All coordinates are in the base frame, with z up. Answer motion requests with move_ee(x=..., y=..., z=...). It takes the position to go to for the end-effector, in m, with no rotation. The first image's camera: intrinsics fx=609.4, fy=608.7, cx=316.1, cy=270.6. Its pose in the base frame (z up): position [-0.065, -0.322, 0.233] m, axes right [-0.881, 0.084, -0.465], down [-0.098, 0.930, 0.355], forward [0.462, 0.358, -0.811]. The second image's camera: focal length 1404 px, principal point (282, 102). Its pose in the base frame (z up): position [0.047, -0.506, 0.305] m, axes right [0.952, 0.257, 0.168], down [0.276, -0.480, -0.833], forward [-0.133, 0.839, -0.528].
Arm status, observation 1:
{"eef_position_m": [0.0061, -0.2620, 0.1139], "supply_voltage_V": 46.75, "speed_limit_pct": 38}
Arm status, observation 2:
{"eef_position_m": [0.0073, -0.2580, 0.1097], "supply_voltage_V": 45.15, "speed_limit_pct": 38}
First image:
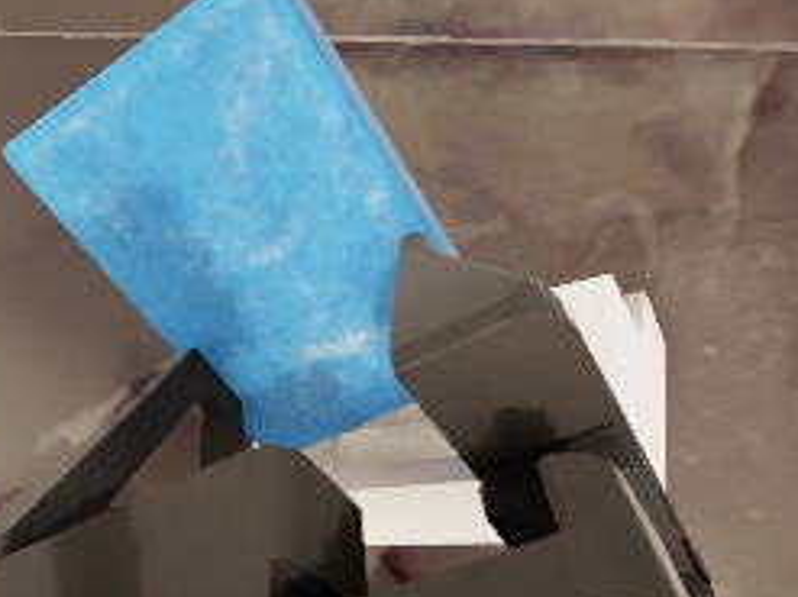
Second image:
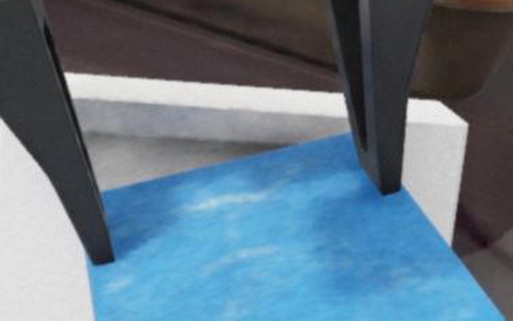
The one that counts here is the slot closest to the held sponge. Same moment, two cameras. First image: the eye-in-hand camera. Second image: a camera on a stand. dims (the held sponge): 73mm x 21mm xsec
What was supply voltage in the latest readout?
45.15 V
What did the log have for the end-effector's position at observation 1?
[0.0061, -0.2620, 0.1139]
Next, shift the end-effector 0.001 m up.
move_ee(x=0.0073, y=-0.2580, z=0.1107)
